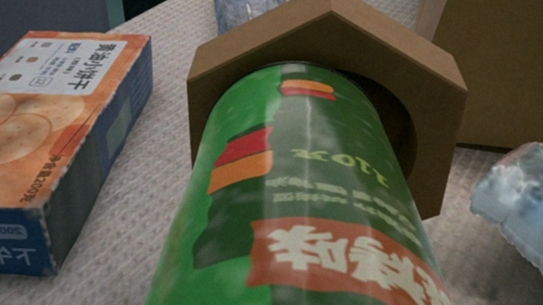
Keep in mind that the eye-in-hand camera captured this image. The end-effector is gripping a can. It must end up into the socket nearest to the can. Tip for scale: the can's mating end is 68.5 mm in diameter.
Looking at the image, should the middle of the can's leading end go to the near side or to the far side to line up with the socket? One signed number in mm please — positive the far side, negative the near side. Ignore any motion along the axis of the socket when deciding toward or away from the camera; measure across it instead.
8
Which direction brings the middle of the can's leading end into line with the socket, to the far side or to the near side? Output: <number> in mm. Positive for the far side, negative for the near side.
8
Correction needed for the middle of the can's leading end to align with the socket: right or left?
Right
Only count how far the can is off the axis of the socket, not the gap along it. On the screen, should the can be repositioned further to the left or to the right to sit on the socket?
It should be repositioned further to the right.
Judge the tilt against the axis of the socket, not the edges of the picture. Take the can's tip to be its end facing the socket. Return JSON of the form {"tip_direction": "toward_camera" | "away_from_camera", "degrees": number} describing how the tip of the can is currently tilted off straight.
{"tip_direction": "away_from_camera", "degrees": 11.1}
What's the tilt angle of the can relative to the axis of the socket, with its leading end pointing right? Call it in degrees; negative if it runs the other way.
-1.1
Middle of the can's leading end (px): (293, 148)
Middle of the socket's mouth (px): (320, 152)
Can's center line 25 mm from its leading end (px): (293, 178)
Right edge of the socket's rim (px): (417, 151)
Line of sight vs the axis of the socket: 35.8°
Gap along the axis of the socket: 8 mm
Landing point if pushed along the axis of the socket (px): (293, 136)
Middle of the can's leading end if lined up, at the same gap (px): (320, 164)
